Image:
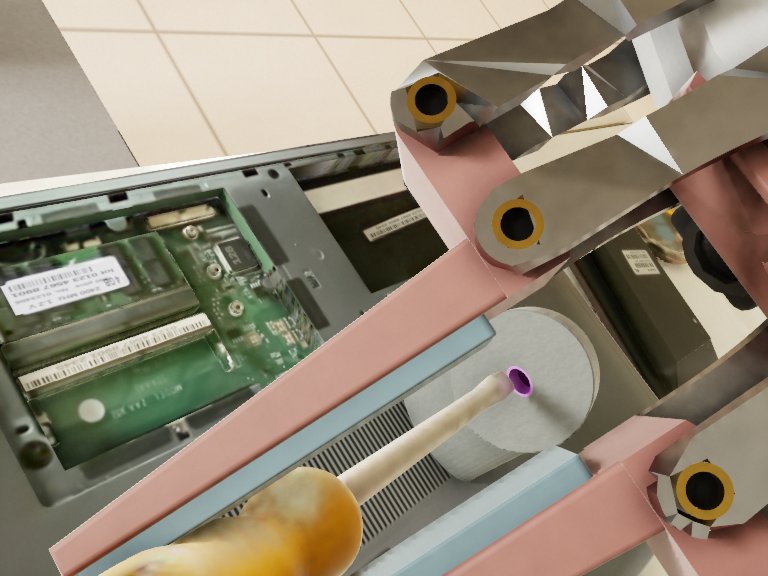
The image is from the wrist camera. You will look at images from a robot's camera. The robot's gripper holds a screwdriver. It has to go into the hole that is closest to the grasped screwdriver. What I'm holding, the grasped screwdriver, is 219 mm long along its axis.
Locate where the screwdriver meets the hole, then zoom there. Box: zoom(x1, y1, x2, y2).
zoom(450, 330, 550, 430)
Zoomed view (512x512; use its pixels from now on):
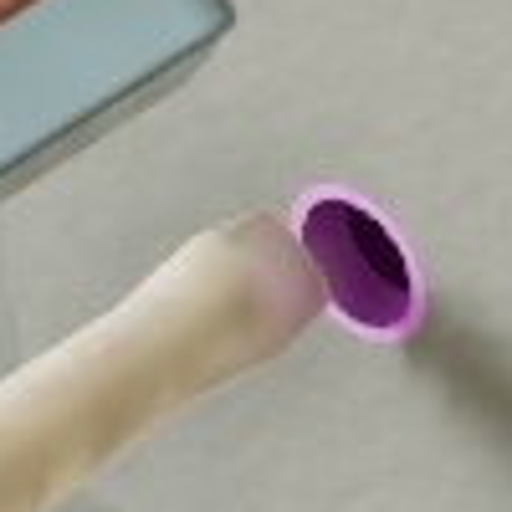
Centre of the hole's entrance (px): (356, 263)
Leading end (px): (295, 255)
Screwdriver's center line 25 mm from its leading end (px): (192, 333)
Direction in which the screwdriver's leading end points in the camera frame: [0.40, -0.06, 0.91]
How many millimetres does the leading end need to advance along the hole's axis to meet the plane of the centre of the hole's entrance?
Hard to tell from nearly end-on: probably 0 to 18 mm. A look from the side would help.
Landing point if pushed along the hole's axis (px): (307, 247)
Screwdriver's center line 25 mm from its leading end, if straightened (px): (212, 314)
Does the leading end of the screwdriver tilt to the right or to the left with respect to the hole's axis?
Right
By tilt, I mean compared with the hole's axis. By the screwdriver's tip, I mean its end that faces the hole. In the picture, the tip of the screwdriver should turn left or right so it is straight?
left
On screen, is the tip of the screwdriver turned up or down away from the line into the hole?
up
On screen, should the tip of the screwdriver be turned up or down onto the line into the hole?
down
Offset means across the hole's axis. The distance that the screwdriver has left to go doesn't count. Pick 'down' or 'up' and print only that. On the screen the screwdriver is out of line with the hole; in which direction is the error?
up
